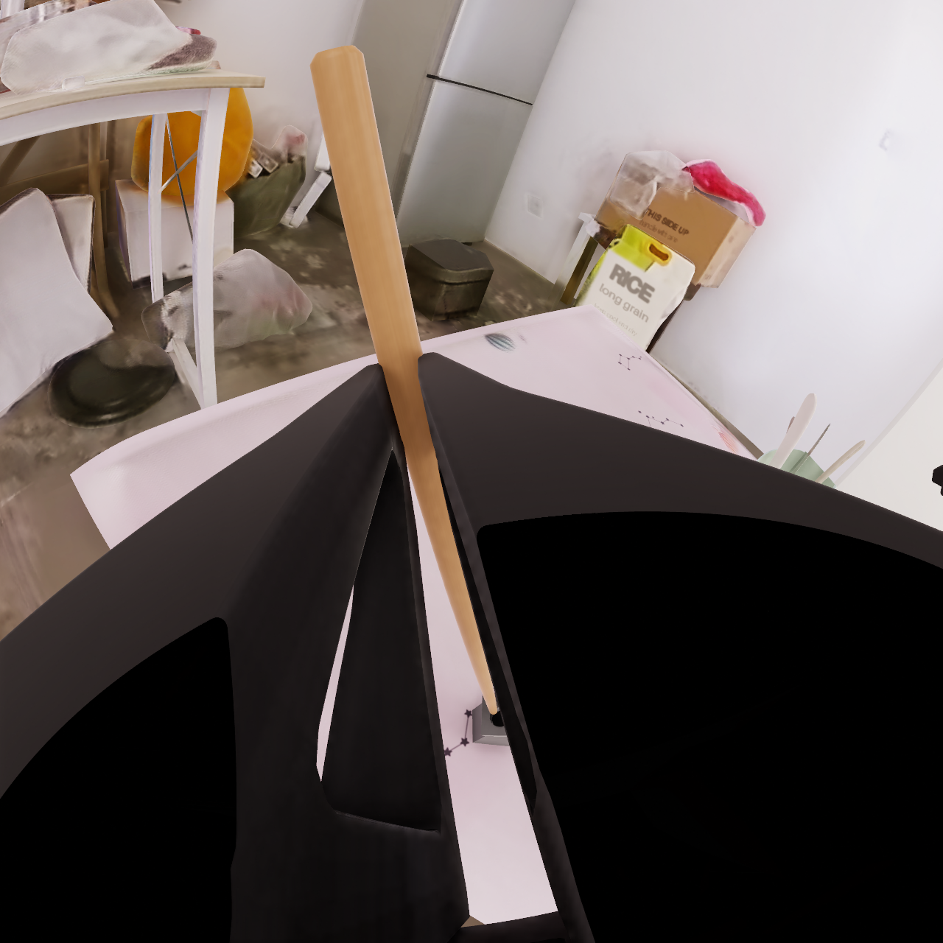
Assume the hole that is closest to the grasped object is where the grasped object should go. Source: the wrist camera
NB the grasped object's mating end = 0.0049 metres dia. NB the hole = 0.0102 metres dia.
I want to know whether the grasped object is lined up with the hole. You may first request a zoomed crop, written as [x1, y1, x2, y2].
[440, 660, 540, 760]
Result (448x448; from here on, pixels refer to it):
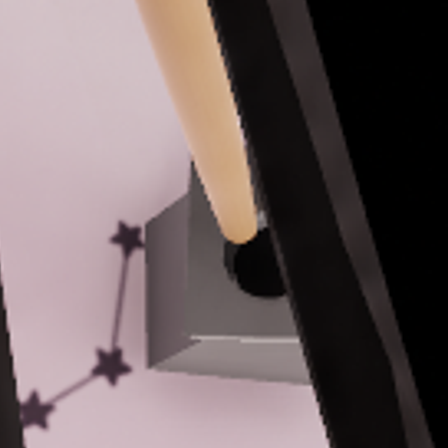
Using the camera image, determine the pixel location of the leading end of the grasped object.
(240, 229)
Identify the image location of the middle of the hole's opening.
(268, 254)
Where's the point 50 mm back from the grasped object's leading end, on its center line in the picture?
(205, 106)
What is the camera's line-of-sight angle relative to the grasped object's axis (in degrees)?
13.9 deg
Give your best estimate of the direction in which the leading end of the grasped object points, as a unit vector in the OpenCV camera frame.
[0.11, 0.68, 0.73]
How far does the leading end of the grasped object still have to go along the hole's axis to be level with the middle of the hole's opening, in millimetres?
Hard to tell when looking along the axis: about 0 to 10 mm. A look from the side would help.
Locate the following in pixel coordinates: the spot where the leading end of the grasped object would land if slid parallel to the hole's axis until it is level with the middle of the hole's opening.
(240, 229)
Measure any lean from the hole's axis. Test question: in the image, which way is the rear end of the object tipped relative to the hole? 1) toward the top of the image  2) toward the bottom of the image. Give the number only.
1
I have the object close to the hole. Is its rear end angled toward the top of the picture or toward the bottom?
Top
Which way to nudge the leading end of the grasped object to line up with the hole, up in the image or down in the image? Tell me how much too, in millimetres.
Down, 3 mm
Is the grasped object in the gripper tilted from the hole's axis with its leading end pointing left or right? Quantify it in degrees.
Right, 1.3 deg
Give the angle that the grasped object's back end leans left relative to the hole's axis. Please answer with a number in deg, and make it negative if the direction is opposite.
1.3
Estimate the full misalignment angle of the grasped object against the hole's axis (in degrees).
9.8 deg
